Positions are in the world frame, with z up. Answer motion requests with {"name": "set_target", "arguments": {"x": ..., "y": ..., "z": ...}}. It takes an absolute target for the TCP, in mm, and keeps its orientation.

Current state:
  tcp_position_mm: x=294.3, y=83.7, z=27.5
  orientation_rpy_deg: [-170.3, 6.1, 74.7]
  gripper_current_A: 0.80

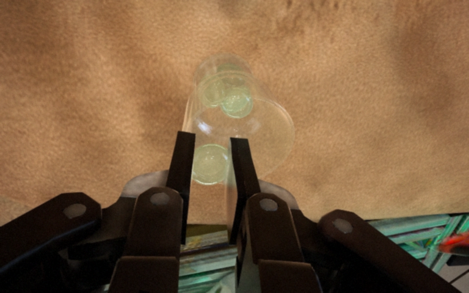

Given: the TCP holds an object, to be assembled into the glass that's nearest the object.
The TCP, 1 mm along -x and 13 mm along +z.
{"name": "set_target", "arguments": {"x": 293.3, "y": 83.7, "z": 40.5}}
